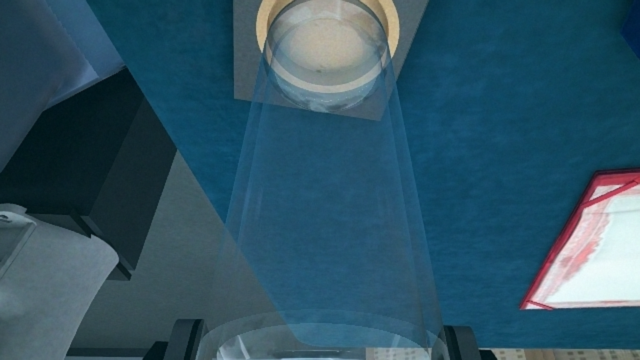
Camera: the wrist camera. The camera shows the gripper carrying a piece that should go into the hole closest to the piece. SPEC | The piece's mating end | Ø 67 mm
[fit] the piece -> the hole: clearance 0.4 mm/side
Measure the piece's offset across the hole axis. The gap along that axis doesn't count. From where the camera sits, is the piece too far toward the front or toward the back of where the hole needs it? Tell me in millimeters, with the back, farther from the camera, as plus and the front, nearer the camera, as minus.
+2.9 mm
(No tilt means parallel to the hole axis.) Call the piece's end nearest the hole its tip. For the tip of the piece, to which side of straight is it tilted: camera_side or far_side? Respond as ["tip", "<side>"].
["tip", "far_side"]
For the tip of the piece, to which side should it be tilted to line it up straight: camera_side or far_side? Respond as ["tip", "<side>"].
["tip", "camera_side"]
